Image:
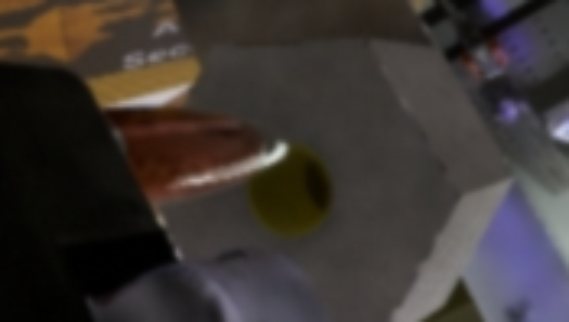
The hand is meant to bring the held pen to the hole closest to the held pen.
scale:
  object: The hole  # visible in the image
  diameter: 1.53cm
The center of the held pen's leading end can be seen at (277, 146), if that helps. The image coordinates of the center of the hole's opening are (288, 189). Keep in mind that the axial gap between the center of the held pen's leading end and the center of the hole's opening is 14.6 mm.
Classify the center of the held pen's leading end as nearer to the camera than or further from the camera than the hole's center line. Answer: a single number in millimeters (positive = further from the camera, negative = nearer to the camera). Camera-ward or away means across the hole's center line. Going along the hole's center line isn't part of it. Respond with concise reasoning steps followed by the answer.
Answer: Leading end at (277, 146), hole at (288, 189)
Gap along the axis ≈ 14.6 mm
Pushed straight in, it lands at (312, 142)
Its miss has a component of 31.4 px nearer to the camera
Scale that way ≈ 5.1 px/mm
Offset = 31.4 / 5.1 = 6.2 mm
Answer: -6.2
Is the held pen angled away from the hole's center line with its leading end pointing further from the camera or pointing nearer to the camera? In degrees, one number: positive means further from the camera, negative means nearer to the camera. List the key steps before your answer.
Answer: Leading end at (277, 146)
30 mm back along its center line: (186, 152)
If it were straight, that would be at (188, 156)
The difference has a component of 1.6 px further from the camera
At about 6.16 px/mm, that's 1.6 / 6.16 = 0.3 mm
Its rear end leans asin(0.3 / 30) = 1° that way, so its leading end points nearer to the camera
Answer: -1
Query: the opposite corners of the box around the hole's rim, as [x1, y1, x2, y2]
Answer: [250, 147, 328, 232]
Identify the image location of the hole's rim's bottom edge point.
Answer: (296, 232)
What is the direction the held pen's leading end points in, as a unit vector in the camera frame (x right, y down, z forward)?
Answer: [0.52, 0.09, 0.85]
